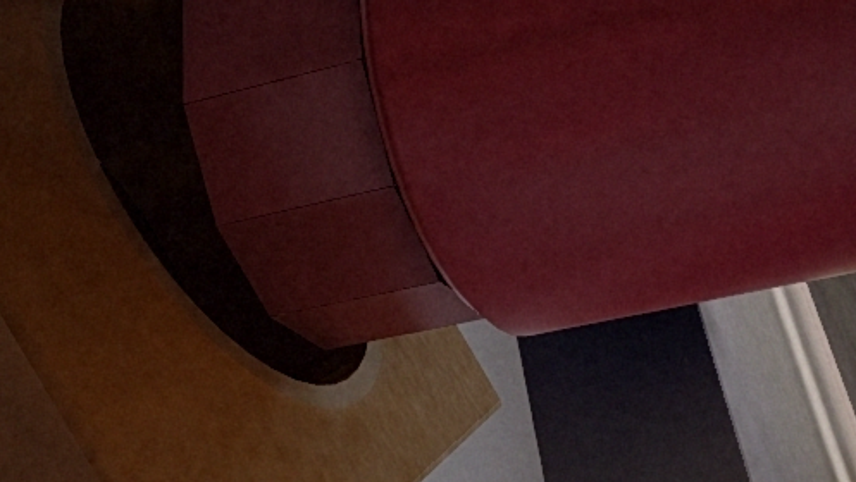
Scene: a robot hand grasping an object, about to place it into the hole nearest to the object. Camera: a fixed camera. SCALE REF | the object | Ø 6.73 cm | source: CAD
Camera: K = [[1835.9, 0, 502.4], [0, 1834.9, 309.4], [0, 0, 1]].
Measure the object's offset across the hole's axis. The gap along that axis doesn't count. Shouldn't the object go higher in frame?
Yes
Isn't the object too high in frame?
No
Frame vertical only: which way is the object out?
Toward the bottom
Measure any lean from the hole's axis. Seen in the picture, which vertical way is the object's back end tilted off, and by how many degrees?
Down, 17°
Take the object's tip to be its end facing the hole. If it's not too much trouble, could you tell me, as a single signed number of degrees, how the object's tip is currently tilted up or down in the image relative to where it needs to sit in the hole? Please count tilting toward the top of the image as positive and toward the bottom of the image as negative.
+17°
